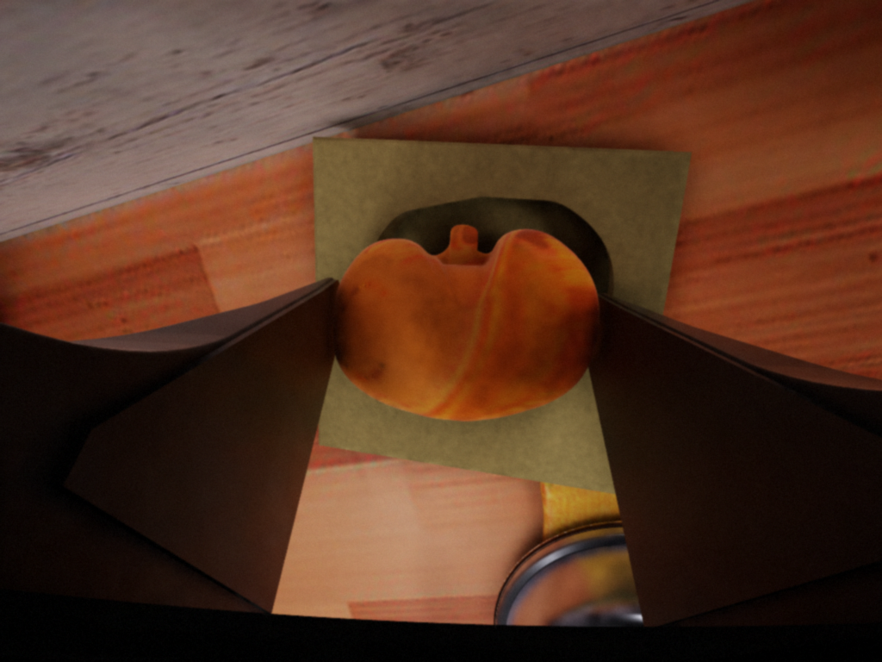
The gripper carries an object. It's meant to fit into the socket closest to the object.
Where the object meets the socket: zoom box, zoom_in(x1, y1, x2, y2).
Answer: zoom_in(200, 130, 660, 590)
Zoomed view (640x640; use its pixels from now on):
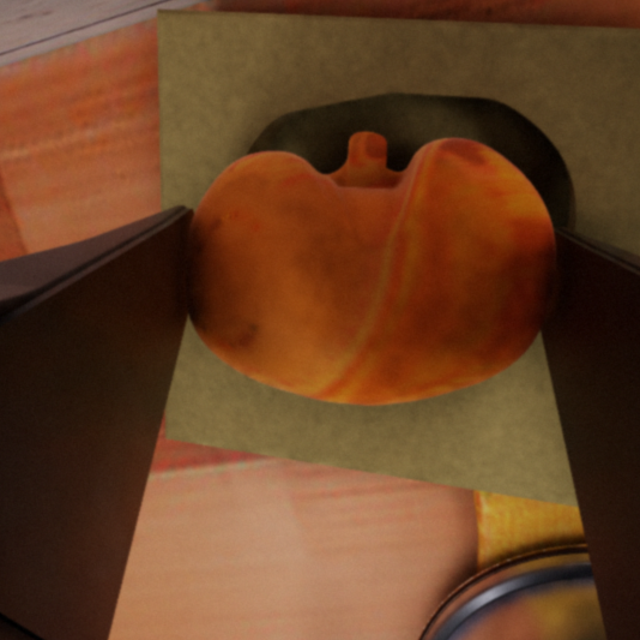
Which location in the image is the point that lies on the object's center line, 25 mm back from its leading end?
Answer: (375, 300)
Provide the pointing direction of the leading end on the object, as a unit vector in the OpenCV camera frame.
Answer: [-0.01, -0.23, 0.97]
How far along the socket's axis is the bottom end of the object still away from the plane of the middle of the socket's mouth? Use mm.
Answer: Hard to tell when looking along the axis: about 0 to 15 mm. A look from the side would help.
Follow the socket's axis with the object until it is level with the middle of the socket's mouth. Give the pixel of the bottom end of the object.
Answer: (375, 254)
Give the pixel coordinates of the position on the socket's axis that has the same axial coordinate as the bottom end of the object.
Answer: (387, 236)
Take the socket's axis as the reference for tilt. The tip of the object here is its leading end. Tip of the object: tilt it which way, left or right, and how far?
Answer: 14° to the right
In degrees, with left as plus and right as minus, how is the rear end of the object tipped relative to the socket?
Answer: -14°
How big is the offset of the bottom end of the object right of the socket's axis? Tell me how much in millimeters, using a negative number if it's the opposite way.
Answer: -3.8
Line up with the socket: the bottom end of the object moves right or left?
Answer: Right
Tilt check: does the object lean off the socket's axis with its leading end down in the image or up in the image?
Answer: Down
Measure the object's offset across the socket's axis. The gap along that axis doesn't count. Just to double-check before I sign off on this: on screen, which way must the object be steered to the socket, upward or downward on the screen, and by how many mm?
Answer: Upward, 5.6 mm
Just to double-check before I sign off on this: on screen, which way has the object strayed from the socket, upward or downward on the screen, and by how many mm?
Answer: Downward, 5.6 mm
